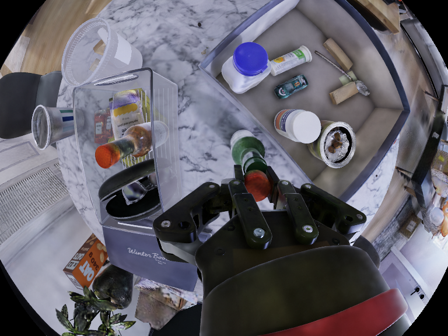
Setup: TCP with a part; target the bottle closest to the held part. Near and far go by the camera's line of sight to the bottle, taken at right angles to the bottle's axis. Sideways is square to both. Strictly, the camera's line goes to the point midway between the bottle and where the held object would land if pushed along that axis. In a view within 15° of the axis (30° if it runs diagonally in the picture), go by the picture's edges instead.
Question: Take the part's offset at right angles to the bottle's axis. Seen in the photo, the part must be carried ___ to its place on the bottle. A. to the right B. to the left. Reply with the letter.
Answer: A
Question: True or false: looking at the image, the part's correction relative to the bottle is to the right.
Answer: True
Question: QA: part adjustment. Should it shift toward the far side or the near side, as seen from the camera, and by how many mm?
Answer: Near side, 5 mm
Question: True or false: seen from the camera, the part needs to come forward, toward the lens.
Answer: True
